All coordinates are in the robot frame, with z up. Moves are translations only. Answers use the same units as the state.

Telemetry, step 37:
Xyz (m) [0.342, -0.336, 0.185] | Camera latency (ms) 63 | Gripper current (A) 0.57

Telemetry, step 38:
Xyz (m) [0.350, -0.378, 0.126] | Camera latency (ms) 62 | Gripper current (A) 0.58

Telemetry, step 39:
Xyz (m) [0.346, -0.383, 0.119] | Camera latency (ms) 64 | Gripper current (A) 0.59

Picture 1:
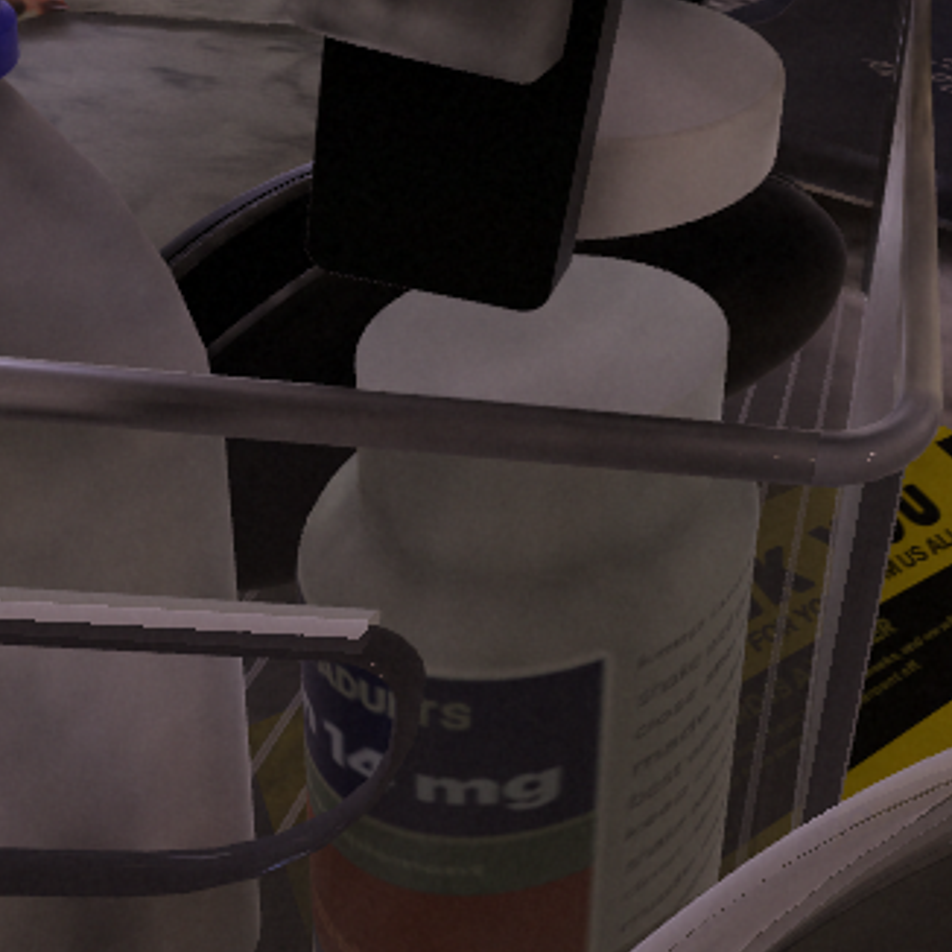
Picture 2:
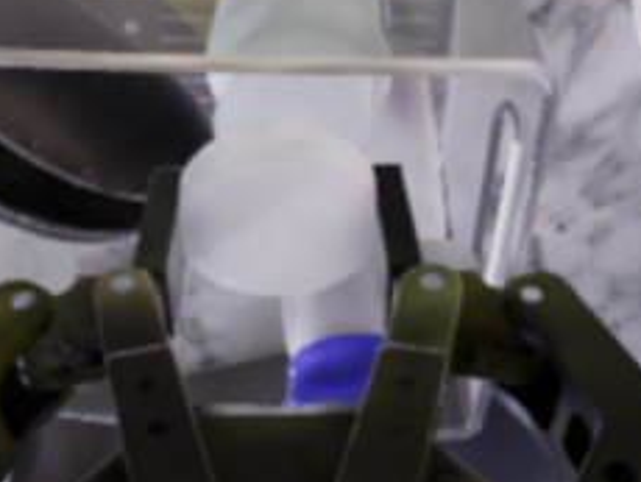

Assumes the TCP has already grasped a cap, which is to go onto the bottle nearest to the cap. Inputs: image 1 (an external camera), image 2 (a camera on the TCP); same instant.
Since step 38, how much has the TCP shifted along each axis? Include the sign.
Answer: [-0.004, -0.005, -0.007]
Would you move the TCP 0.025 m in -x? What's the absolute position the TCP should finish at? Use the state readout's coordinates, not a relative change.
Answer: [0.321, -0.383, 0.119]
